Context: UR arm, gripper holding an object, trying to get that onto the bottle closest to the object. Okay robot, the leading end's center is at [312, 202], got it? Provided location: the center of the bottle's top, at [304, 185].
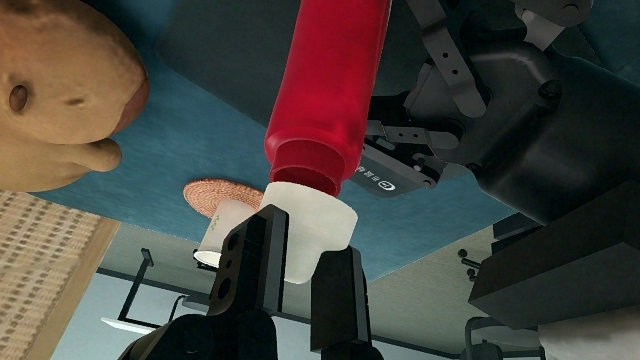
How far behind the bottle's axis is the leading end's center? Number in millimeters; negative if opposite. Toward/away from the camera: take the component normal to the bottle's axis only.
2
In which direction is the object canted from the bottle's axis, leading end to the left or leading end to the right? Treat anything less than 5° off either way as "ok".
right
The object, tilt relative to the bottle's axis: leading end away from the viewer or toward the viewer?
toward
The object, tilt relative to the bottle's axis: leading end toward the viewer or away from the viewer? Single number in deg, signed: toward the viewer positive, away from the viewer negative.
11
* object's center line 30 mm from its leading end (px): [286, 274]
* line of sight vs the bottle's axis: 61°
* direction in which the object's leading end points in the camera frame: [0.33, -0.89, 0.32]
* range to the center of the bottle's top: 15.0 cm
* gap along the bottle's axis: 6 mm
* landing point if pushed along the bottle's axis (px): [315, 189]
